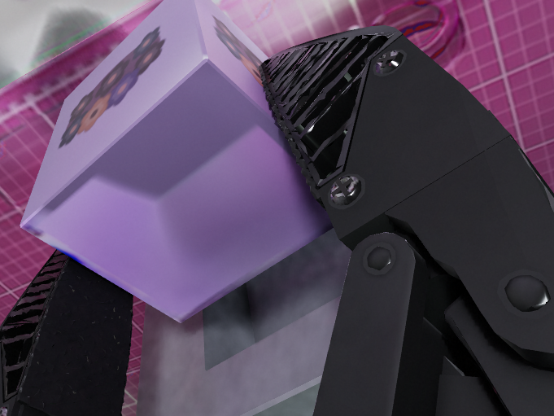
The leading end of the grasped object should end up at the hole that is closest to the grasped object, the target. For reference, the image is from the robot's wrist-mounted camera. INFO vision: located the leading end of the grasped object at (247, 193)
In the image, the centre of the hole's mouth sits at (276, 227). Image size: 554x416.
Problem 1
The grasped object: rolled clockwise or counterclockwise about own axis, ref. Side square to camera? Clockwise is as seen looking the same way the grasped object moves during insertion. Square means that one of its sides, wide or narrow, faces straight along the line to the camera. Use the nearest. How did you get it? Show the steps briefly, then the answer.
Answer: Across its leading end, its midline runs from (178, 243) to (326, 136)
Square to the camera, that would run from (186, 272) to (305, 117)
So it's rolled about 25° clockwise
=> clockwise
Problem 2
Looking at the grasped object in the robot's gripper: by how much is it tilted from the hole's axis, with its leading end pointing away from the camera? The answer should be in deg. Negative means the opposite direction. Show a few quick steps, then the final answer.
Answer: If it were straight, the grasped object would be seen about 56° from end-on
It's seen about 53° from end-on
Its rear end leans 56 - 53 = 3° closer to the camera, so its leading end points farther from the camera
=> 3
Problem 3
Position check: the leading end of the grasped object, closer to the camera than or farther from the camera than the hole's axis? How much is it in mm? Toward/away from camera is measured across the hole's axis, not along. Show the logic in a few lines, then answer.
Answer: Leading end at (247, 193), hole at (276, 227)
Gap along the axis ≈ 14.6 mm
Pushed straight in, it lands at (273, 216)
Its miss has a component of 8.9 px farther from the camera
Scale that way ≈ 1.87 px/mm
Offset = 8.9 / 1.87 = 4.8 mm
=> farther, 4.8 mm
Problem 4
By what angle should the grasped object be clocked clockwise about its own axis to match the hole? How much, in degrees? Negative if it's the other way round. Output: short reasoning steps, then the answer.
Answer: Across its leading end, its midline runs from (178, 243) to (326, 136)
Matched to the hole, that would run from (178, 243) to (327, 136)
So it's rolled about 1° counterclockwise
=> 1
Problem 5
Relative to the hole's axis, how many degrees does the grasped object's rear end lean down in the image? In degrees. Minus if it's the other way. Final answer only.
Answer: 1
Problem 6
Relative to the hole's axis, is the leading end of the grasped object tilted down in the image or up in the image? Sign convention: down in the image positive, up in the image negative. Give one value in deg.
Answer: -1
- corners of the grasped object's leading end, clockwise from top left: (175, 185), (298, 87), (368, 207), (182, 325)
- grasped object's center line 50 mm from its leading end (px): (139, 108)
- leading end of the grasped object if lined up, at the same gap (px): (248, 204)
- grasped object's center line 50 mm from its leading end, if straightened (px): (140, 103)
